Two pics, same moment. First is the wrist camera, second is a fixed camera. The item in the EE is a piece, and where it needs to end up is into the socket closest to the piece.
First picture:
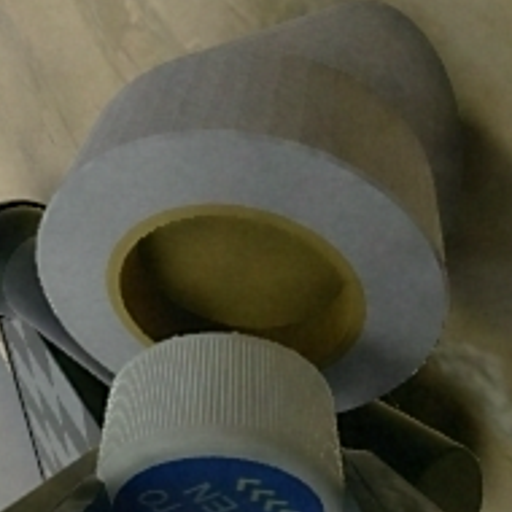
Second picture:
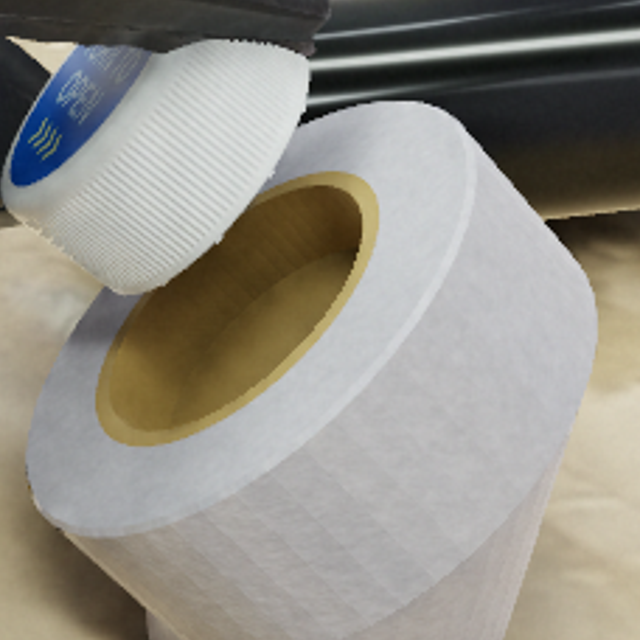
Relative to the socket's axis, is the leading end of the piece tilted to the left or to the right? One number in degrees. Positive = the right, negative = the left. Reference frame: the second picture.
+8
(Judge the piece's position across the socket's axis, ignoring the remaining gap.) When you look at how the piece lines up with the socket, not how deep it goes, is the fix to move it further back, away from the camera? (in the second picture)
No
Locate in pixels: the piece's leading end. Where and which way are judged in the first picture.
(220, 406)
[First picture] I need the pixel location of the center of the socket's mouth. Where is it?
(231, 304)
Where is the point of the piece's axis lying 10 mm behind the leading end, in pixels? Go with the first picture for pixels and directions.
(219, 475)
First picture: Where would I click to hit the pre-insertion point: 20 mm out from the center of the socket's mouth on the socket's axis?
(205, 439)
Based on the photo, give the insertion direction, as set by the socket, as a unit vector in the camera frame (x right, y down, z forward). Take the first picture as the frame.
[0.18, -0.62, 0.76]
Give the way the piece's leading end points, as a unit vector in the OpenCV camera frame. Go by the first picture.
[0.05, -0.58, 0.81]
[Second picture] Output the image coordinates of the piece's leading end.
(205, 172)
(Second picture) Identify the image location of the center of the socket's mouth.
(230, 304)
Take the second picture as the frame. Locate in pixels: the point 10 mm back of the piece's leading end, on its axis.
(130, 113)
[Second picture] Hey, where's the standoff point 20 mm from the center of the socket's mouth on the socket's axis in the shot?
(96, 166)
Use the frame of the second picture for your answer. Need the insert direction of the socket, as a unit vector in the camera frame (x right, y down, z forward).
[0.67, 0.64, 0.37]
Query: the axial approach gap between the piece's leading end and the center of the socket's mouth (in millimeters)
8
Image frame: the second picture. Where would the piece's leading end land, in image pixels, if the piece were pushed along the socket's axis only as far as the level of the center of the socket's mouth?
(256, 226)
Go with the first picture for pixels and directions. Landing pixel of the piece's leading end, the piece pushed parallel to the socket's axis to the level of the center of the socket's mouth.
(229, 357)
